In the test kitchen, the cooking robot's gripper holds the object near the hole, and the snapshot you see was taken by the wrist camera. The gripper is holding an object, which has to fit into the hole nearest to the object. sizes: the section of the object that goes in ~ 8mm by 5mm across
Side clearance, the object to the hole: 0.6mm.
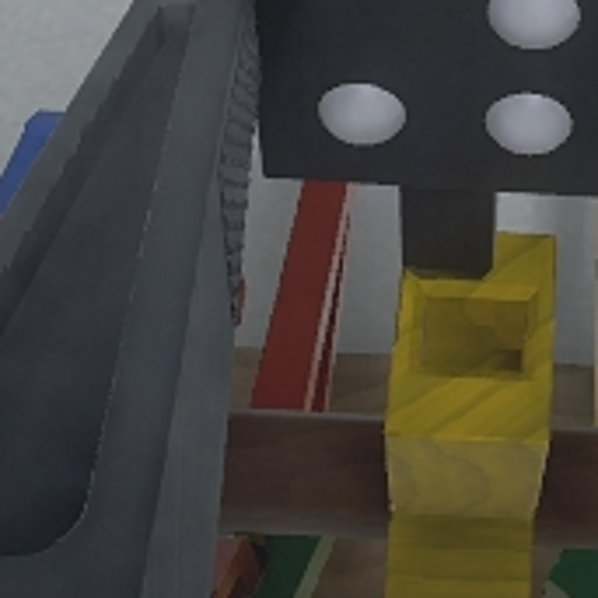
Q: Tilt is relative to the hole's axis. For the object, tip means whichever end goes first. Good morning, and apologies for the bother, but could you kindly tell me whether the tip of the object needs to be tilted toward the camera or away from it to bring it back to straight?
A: Away
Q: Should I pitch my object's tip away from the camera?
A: Yes.
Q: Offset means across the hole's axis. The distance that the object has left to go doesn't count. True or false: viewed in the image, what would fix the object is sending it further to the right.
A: True
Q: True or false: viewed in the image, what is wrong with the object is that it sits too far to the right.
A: False
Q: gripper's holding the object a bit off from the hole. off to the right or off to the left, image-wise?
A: to the left
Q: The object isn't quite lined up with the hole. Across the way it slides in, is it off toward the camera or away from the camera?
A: away
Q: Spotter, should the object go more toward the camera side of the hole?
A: Yes
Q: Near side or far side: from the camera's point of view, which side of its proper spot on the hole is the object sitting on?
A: Far side
